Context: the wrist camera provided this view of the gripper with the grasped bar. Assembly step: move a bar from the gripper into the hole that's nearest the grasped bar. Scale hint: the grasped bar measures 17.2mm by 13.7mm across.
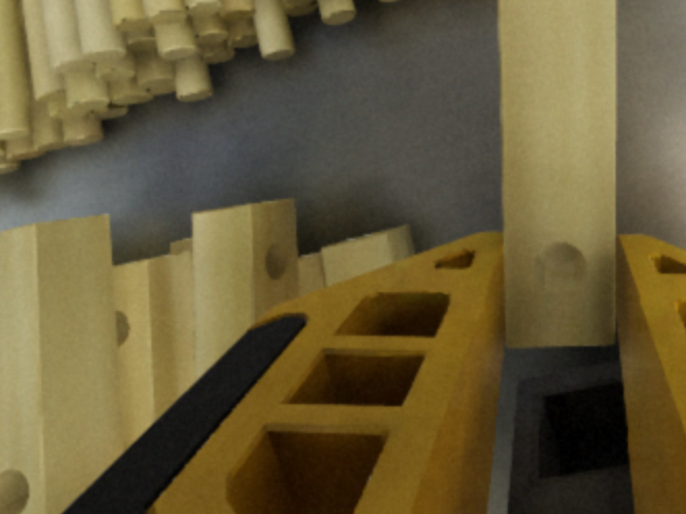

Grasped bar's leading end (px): [559, 320]
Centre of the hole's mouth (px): [589, 426]
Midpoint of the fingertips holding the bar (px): [559, 256]
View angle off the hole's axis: 39°
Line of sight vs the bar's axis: 56°
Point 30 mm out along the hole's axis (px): [542, 295]
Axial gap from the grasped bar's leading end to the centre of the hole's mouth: 22 mm
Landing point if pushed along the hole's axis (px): [591, 411]
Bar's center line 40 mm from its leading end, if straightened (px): [486, 115]

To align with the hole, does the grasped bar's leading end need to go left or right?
Left

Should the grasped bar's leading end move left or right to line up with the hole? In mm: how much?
Left, 1 mm

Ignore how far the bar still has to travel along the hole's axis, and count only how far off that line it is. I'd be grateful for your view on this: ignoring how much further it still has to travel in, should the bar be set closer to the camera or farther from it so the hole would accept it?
closer

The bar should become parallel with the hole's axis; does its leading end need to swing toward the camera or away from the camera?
Away

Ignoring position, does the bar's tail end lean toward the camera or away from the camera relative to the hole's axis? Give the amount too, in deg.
Away, 7°

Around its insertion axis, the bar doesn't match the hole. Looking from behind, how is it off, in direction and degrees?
Counter-clockwise by 4°

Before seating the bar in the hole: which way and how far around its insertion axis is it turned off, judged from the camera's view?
counterclockwise 4°

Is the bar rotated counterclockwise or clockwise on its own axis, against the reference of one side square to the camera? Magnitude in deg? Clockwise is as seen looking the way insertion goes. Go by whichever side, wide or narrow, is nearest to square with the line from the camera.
Counterclockwise, 2°

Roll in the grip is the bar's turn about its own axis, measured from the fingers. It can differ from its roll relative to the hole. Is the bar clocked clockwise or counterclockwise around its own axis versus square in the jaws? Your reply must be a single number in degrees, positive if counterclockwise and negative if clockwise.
2
